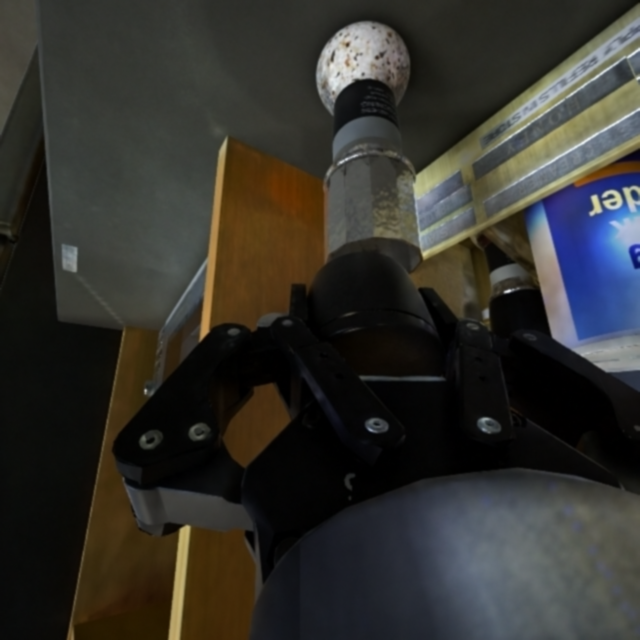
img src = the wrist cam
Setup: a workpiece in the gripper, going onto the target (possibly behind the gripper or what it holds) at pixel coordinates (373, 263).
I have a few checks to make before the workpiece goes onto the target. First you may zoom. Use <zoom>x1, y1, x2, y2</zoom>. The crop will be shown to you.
<zoom>190, 130, 460, 400</zoom>
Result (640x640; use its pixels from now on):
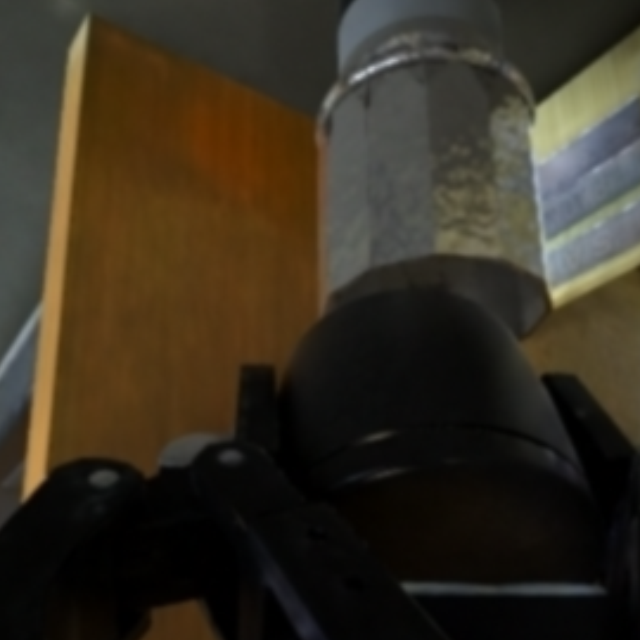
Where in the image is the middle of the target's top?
[434, 317]
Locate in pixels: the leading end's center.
[400, 387]
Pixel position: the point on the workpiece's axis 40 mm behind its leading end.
[425, 535]
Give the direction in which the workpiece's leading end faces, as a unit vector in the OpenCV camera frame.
[-0.03, -0.71, 0.70]
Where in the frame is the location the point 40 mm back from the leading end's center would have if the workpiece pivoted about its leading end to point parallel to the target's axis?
[411, 575]
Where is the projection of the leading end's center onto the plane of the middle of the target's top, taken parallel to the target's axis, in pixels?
[397, 318]
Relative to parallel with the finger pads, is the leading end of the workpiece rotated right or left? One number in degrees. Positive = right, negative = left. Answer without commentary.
0
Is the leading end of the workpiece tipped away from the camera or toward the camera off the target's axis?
Away
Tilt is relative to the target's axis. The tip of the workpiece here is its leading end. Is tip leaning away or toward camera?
away
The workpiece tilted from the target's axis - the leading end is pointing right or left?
Left
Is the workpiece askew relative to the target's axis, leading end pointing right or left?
Left
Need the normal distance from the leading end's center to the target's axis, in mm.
8.2 mm
